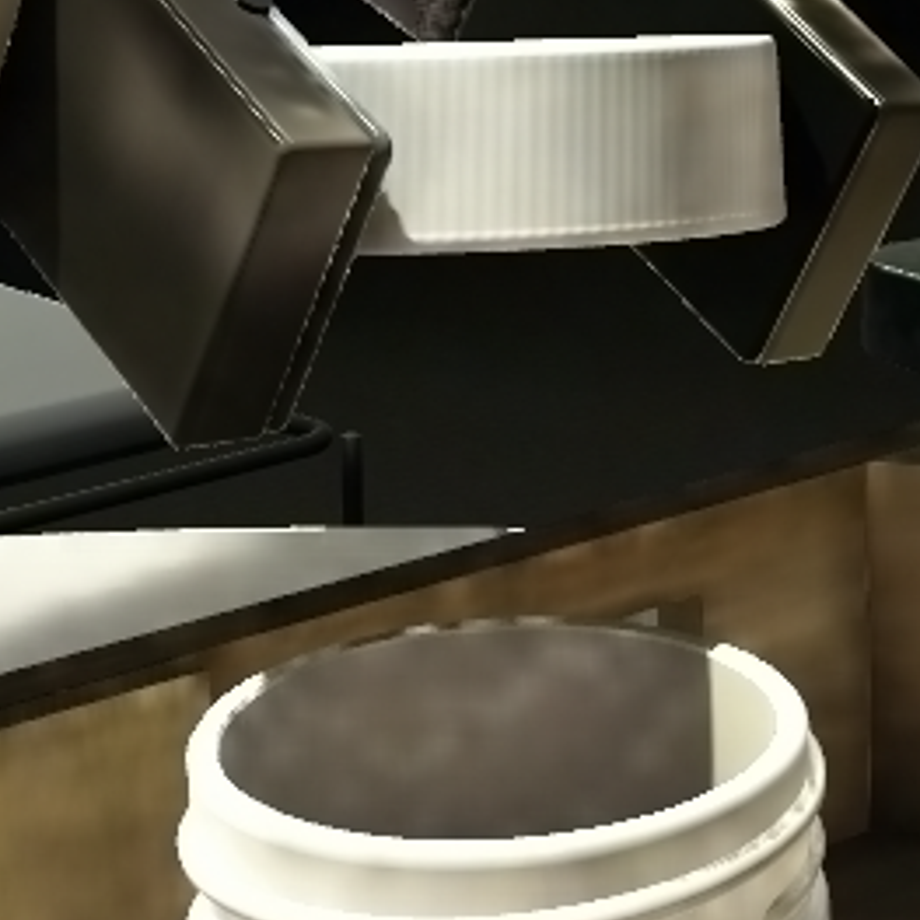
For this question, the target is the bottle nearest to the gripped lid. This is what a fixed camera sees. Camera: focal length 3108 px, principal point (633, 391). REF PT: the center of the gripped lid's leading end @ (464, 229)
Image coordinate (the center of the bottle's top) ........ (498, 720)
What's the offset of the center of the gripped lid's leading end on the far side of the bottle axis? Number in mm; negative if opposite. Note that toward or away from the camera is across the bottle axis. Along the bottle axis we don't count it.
26.8

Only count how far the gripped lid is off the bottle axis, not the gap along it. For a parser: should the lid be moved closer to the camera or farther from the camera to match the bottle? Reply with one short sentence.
It should be moved closer to the camera.

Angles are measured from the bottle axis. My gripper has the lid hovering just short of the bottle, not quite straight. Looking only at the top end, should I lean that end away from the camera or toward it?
Toward the camera.

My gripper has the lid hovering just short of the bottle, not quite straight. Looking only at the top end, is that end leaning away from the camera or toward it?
Away from the camera.

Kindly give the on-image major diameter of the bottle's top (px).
626

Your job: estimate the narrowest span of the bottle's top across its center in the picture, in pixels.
232

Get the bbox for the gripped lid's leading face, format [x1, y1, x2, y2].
[141, 207, 785, 255]

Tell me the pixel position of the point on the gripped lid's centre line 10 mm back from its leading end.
(458, 68)

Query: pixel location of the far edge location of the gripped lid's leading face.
(463, 210)

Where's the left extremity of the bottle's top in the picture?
(183, 737)

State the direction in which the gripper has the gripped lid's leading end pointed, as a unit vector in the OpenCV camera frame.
[0.03, 0.99, 0.12]

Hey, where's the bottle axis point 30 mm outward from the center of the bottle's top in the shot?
(473, 196)

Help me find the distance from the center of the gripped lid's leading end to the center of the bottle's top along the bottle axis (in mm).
22.2

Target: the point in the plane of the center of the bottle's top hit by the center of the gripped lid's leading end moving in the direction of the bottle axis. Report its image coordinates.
(480, 566)

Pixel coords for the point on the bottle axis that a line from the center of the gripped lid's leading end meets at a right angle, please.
(480, 337)
